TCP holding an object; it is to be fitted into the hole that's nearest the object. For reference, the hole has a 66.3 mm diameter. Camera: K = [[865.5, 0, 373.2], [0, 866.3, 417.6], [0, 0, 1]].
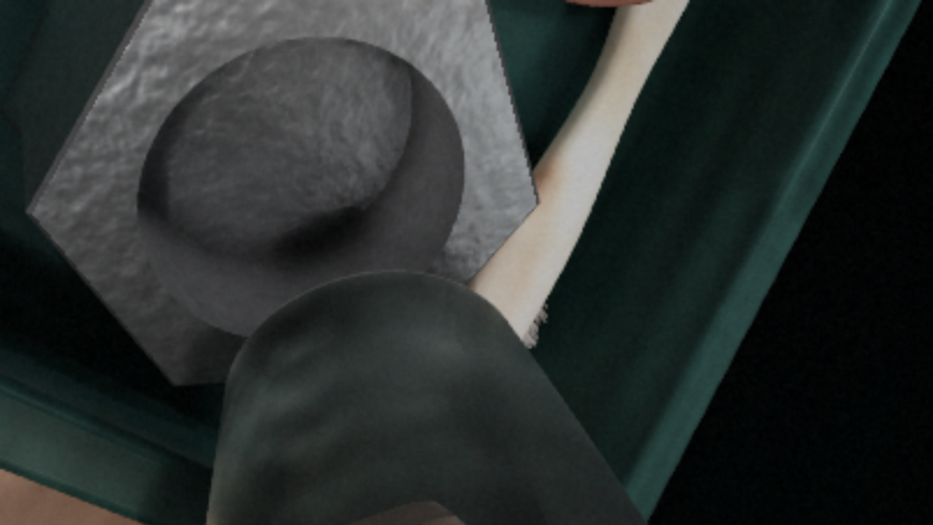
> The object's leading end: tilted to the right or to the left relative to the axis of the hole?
Right
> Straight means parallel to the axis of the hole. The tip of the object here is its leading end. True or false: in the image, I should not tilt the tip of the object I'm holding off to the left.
False
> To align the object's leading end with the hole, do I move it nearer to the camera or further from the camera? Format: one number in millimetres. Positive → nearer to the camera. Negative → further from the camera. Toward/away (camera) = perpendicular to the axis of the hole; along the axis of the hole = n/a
19
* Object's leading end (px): (372, 383)
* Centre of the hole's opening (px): (308, 208)
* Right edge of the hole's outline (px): (463, 139)
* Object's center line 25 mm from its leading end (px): (397, 488)
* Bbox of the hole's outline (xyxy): [137, 37, 465, 340]
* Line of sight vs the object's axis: 46 degrees
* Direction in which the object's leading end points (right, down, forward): [-0.17, -0.73, 0.66]
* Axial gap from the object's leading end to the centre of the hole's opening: 32 mm
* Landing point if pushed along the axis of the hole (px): (328, 281)
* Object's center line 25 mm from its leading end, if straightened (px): (415, 483)
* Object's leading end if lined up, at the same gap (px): (354, 310)
